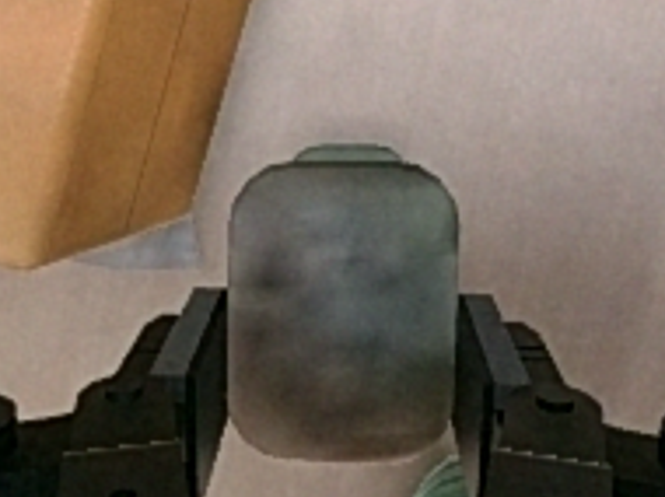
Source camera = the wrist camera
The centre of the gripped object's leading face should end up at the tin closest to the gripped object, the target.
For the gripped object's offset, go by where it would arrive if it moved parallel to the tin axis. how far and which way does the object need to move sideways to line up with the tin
2 mm left
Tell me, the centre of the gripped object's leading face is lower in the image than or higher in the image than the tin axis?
higher
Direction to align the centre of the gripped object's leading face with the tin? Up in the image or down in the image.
down
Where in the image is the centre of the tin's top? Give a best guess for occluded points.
(346, 231)
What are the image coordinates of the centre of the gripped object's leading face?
(341, 310)
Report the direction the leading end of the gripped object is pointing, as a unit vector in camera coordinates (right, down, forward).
[0.01, -0.13, 0.99]
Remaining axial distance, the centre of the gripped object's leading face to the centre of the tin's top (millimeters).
Unclear when looking along the axis: probably 104 to 132 mm. A side view would help.
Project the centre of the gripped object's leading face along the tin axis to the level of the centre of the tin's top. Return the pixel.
(353, 191)
